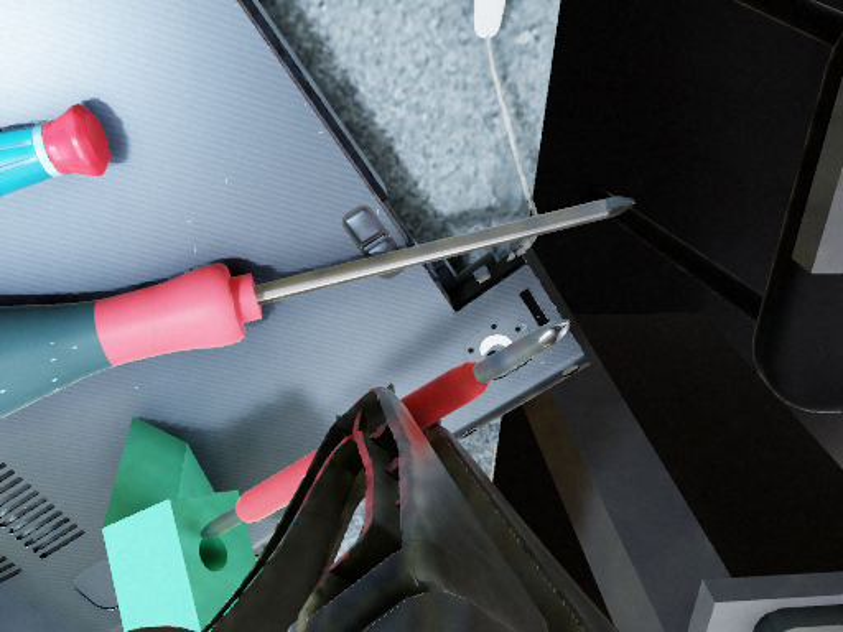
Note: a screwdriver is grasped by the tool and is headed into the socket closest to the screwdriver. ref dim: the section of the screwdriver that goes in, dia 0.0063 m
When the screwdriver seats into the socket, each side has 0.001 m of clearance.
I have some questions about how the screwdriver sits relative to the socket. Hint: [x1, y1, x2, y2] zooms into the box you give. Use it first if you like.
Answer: [150, 450, 330, 630]
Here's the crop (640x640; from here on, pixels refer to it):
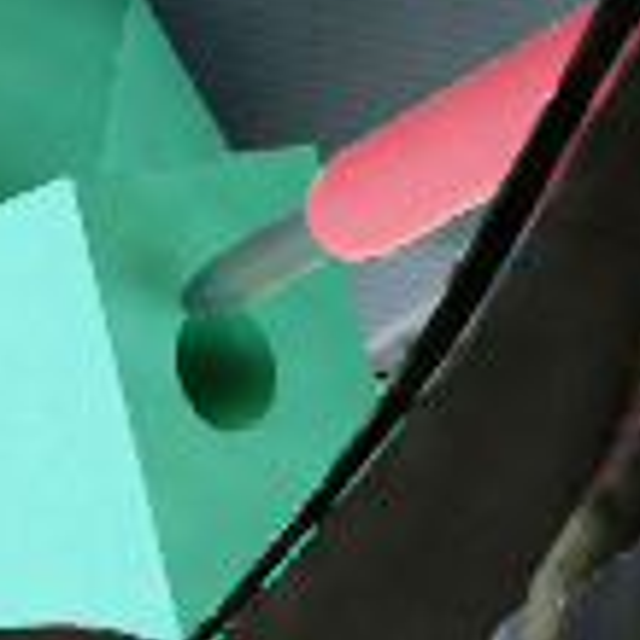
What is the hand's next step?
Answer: Swing the screwdriver's rear end 5° down in the image and 9° farther from the camera, pivoting on its leading end. Move the screwdriver 4.6 mm down in the image and 2.1 mm farther from the camera. Then slide it straight in.
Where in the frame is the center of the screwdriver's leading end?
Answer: [191, 301]
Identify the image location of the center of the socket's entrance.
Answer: [226, 366]
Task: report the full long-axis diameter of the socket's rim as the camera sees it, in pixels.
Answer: 135 px
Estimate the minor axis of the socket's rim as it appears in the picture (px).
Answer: 98 px
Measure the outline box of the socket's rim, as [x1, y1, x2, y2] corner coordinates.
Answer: [175, 301, 276, 433]
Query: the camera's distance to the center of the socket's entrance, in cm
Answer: 20.8 cm
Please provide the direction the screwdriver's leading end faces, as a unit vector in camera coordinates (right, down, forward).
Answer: [-0.69, 0.46, 0.56]
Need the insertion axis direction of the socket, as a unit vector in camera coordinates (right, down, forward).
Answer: [-0.80, 0.39, 0.45]
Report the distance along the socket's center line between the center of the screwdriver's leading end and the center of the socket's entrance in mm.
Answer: 1.1 mm
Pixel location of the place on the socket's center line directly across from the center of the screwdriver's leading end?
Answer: [239, 362]
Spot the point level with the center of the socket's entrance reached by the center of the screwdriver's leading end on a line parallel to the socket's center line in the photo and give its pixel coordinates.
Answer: [179, 306]
